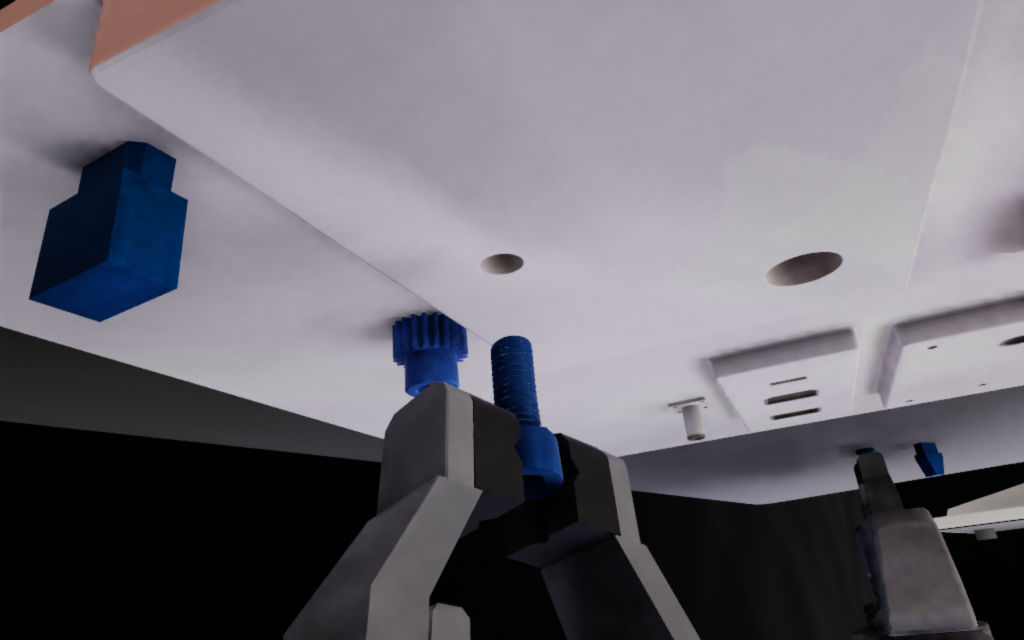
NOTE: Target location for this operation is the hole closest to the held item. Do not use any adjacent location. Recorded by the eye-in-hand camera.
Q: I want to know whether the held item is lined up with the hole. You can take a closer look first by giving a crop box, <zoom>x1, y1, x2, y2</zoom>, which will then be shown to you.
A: <zoom>280, 180, 710, 610</zoom>
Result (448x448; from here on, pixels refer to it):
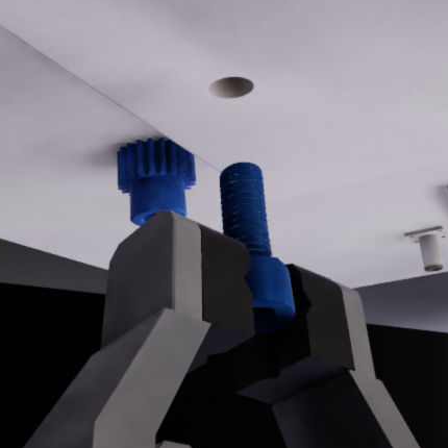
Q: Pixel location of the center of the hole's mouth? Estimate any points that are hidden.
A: [230, 88]
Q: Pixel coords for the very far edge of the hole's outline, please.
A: [231, 98]
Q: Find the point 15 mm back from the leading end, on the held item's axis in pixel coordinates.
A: [247, 246]
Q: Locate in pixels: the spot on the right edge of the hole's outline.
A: [253, 86]
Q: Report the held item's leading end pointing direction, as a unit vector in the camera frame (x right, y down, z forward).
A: [-0.08, -0.77, 0.63]
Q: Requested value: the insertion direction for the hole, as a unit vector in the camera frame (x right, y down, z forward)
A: [-0.10, -0.92, 0.39]
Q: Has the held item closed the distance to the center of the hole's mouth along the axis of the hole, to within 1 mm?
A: no
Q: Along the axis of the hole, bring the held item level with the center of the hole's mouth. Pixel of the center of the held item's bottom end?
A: [230, 72]
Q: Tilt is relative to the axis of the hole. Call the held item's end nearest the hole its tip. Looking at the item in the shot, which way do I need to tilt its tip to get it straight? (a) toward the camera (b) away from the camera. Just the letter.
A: a
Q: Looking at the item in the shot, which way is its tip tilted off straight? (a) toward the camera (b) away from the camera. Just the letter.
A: b
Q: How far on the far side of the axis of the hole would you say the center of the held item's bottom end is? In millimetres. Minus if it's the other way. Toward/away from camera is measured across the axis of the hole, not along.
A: -7
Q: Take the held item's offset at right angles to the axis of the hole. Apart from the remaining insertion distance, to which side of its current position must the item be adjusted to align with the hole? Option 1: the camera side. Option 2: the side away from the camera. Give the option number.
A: 2
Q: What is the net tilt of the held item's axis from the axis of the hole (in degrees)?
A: 16
